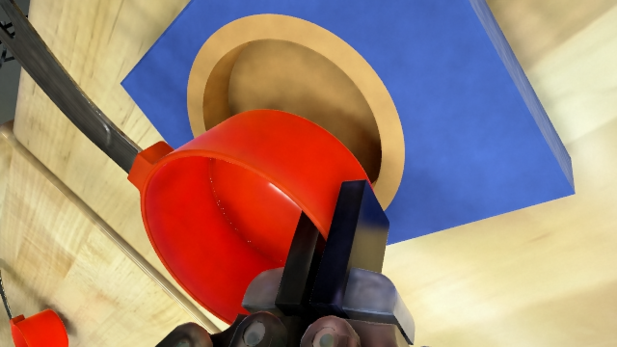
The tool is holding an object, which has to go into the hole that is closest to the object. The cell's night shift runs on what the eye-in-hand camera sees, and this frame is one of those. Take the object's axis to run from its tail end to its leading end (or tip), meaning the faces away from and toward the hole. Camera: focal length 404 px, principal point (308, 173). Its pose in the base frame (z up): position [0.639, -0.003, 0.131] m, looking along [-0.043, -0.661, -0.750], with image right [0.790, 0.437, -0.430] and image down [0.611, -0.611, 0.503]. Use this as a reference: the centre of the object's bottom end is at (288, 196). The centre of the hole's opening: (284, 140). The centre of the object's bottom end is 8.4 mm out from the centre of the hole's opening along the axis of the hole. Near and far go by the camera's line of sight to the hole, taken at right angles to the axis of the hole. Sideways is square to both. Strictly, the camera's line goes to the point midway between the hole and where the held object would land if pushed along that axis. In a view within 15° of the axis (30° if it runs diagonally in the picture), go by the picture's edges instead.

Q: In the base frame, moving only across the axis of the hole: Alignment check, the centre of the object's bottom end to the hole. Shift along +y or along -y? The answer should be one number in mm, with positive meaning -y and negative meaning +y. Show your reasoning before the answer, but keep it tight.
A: Move right ≈ -14.9 mm, along [0.99, -0.14, 0.00]
Move farther from the camera ≈ -11.3 mm, along [-0.14, -0.99, 0.00]
y: -14.9 × -0.14 + -11.3 × -0.99 = 13.3 mm
Final answer: -13.3
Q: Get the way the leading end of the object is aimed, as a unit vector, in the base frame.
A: [0.00, -0.01, -1.00]
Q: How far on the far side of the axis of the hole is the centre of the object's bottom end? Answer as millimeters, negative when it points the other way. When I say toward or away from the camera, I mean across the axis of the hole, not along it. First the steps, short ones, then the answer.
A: Leading end at (288, 196), hole at (284, 140)
Gap along the axis ≈ 8.4 mm
Pushed straight in, it lands at (298, 184)
Its miss has a component of 22.4 px farther from the camera
Scale that way ≈ 1.99 px/mm
Offset = 22.4 / 1.99 = 11.3 mm
Final answer: +11.3
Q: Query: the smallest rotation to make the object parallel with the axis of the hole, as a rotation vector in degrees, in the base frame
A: [1, 0, 0]
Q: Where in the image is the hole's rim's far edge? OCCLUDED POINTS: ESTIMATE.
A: (241, 190)
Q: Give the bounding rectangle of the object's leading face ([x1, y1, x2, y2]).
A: [210, 108, 378, 268]
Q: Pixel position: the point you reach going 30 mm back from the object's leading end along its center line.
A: (243, 247)
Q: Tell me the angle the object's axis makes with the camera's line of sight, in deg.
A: 45°
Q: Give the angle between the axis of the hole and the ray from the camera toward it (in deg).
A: 40°
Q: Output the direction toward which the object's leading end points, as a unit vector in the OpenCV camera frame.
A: [0.43, -0.49, 0.76]
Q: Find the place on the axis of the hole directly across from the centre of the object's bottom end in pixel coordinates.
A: (273, 151)
